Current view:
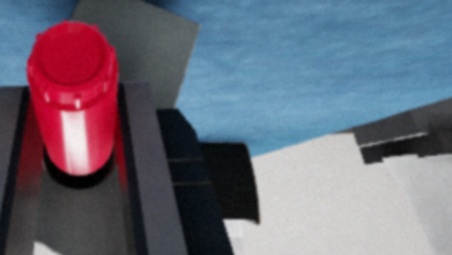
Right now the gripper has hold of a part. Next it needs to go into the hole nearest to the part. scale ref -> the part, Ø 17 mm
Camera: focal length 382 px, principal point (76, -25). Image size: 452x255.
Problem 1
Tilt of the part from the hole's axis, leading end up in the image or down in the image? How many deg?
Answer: down, 10°
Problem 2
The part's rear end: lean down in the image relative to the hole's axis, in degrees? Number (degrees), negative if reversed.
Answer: -10
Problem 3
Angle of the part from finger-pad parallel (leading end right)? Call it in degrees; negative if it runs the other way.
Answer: -1
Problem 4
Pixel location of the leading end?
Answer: (79, 138)
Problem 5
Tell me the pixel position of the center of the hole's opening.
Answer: (79, 141)
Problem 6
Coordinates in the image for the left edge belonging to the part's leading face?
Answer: (45, 139)
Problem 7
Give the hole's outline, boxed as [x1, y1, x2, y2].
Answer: [37, 99, 120, 189]
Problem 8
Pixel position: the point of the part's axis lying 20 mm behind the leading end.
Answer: (76, 108)
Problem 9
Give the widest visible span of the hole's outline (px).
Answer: 90 px
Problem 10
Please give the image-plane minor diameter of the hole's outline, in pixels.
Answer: 83 px
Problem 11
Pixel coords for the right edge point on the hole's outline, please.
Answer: (120, 141)
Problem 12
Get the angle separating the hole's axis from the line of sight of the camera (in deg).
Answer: 7°
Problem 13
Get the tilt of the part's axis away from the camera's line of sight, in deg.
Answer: 18°
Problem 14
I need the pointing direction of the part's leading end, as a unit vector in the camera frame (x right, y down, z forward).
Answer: [0.04, 0.65, 0.76]
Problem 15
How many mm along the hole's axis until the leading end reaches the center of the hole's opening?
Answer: Can't tell exactly from nearly end-on: probably 0 to 12 mm. A look from the side would settle it.
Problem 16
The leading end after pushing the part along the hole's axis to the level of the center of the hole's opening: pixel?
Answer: (79, 140)
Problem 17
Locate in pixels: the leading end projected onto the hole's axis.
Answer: (79, 140)
